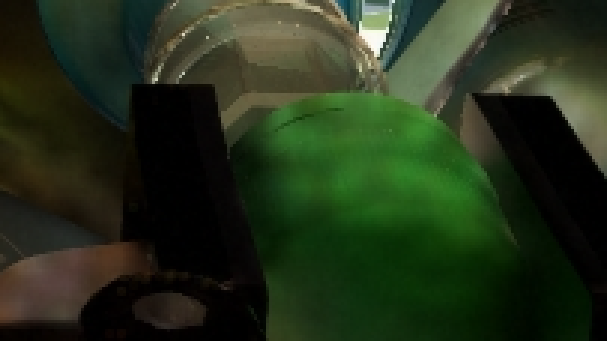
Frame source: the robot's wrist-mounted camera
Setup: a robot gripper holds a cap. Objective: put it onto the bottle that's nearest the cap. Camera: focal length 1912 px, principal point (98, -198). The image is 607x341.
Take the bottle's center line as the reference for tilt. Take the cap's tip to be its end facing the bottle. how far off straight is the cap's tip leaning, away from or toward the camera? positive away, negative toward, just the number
-5°
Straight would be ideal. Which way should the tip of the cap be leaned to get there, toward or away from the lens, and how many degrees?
Away from the lens, 5°
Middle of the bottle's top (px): (284, 191)
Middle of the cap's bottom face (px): (342, 221)
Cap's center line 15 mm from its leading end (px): (374, 315)
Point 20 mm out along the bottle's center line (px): (311, 292)
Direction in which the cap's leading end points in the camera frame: [-0.04, -0.29, 0.96]
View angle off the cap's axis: 31°
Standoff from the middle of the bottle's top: 10 mm
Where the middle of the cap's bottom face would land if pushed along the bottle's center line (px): (327, 176)
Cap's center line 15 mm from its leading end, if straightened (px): (369, 302)
